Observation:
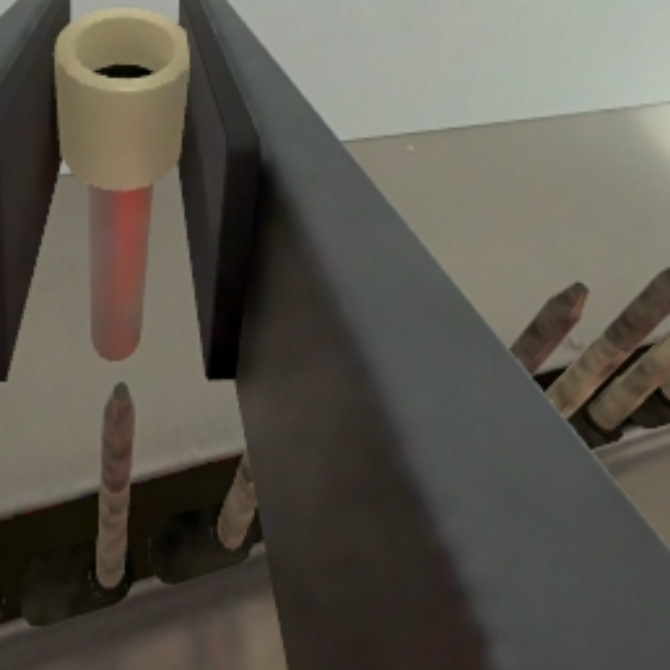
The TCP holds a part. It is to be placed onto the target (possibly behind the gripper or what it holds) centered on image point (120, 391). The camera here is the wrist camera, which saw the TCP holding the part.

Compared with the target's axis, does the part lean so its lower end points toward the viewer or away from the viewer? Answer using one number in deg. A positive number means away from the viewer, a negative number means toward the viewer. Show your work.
Lower end at (116, 332)
50 mm back along its center line: (120, 198)
If it were straight, that would be at (122, 192)
The difference has a component of 5.8 px toward the viewer
At about 4.41 px/mm, that's 5.8 / 4.41 = 1.3 mm
Its upper end leans asin(1.3 / 50) = 1° that way, so its lower end points away from the viewer
So: 1
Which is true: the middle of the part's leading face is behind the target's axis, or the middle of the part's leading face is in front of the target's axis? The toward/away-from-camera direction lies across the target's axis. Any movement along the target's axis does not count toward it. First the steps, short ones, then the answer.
Lower end at (116, 332), target at (120, 391)
Gap along the axis ≈ 22.3 mm
Pushed straight on, it lands at (114, 378)
Its miss has a component of 13.1 px away from the viewer
Scale that way ≈ 4.54 px/mm
Offset = 13.1 / 4.54 = 2.9 mm
So: behind
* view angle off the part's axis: 25°
